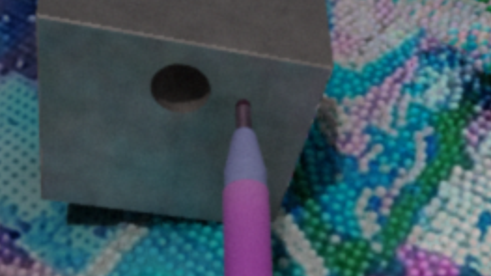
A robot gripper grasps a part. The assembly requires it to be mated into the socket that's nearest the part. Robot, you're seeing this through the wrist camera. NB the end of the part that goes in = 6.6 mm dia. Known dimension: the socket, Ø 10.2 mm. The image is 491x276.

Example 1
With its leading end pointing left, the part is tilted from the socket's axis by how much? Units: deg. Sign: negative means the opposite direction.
0
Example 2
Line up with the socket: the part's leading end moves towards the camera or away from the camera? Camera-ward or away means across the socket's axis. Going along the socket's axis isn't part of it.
away
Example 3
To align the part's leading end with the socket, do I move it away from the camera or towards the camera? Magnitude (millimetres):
3.4 mm away
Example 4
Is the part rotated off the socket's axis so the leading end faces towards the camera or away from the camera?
towards
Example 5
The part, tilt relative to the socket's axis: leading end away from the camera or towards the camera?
towards
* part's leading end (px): (243, 103)
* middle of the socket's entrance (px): (180, 89)
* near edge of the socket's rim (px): (179, 64)
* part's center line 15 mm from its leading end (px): (245, 183)
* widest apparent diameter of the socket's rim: 60 px
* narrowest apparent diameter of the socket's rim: 48 px
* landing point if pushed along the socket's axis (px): (242, 74)
